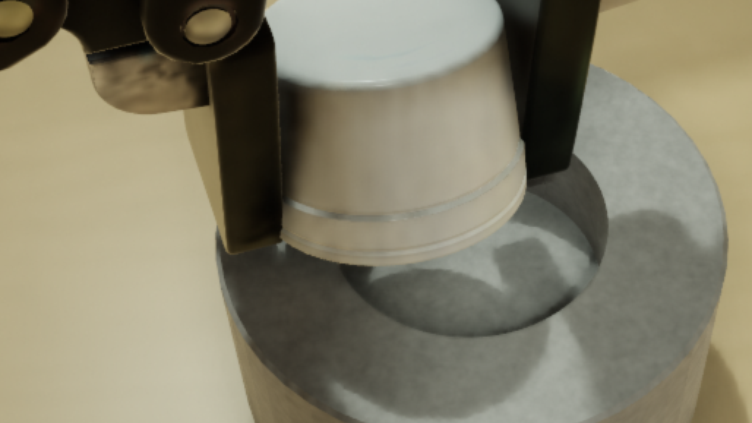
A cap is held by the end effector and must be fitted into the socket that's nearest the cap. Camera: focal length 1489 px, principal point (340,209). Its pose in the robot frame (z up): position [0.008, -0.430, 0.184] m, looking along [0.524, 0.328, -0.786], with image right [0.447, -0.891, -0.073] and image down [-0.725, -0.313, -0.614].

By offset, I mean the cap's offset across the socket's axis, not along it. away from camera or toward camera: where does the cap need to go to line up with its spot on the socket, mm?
away from camera, 2.6 mm
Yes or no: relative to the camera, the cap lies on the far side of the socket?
No
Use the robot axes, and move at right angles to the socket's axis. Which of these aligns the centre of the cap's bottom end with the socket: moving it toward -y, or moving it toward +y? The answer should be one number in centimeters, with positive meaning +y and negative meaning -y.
-0.71
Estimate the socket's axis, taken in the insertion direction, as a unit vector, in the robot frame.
[0.00, 0.00, -1.00]
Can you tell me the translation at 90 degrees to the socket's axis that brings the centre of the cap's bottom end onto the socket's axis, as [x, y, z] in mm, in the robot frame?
[6.5, -7.1, 0.0]
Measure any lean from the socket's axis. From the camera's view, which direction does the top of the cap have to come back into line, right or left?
Right
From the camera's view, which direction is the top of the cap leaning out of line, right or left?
Left
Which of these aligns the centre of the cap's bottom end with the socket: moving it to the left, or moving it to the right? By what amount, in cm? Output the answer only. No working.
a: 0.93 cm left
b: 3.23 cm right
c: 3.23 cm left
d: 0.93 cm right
d
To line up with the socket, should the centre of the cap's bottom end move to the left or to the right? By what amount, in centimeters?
right, 0.93 cm
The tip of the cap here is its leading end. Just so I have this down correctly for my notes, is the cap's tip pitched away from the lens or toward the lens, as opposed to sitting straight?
Toward
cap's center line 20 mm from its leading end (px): (378,45)
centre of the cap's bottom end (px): (393,189)
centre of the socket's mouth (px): (467,220)
